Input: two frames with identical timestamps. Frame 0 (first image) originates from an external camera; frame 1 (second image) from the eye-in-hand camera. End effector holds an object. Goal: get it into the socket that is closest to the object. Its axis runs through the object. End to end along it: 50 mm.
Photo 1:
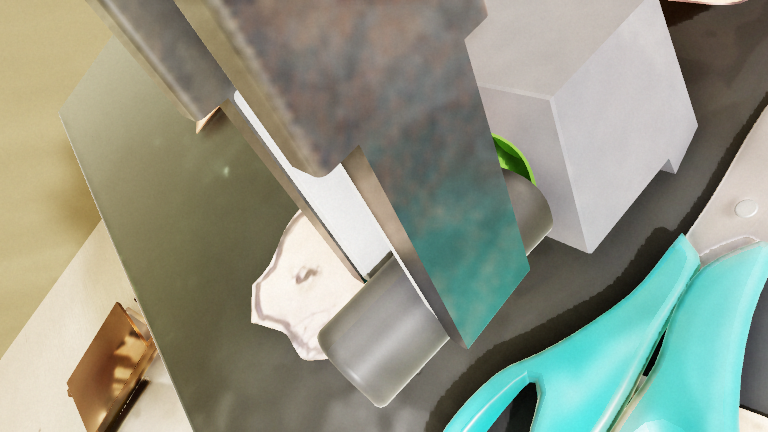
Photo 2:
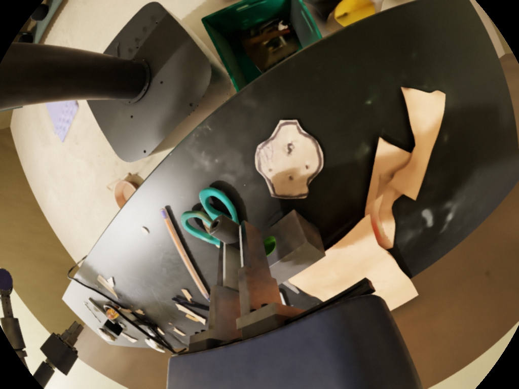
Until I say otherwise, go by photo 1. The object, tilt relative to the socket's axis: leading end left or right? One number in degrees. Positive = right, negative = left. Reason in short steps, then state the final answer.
Leading end at (515, 196)
30 mm back along its center line: (417, 299)
If it were straight, that would be at (419, 302)
The difference has a component of 3.8 px left
At about 5.31 px/mm, that's 3.8 / 5.31 = 0.7 mm
Its tail end leans asin(0.7 / 30) = 1° that way, so its leading end points right
So: 1

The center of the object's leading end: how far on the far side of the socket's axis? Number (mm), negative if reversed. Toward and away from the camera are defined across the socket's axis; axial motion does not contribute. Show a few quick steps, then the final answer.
Photo 1: leading end at (515, 196), socket at (492, 164)
Photo 2: leading end at (256, 247), socket at (266, 247)
Let g be the gap along the axis, d the offset away from photo 1's camera, and s the offset to the right in photo 1
s ≈ 8.1 mm
In photo 1 it looks 1.7 mm out along the axis: 0.88 g + 0.47 d - 0.02 s = 1.7
In photo 2 it looks 5.4 mm across the axis (down is positive): -0.96 d + 0.26 s = 5.4
Solving: g = 3.9 mm, d = -3.4 mm
So: -3.4
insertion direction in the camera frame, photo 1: [0.68, -0.68, 0.28]
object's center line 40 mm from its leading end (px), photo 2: (224, 228)
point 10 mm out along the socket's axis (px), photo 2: (259, 242)
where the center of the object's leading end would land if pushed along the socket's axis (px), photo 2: (259, 249)
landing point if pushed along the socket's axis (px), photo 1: (526, 184)

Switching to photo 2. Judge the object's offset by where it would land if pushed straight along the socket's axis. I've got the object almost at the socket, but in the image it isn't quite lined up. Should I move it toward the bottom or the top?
top

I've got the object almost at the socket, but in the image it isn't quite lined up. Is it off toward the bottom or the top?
bottom
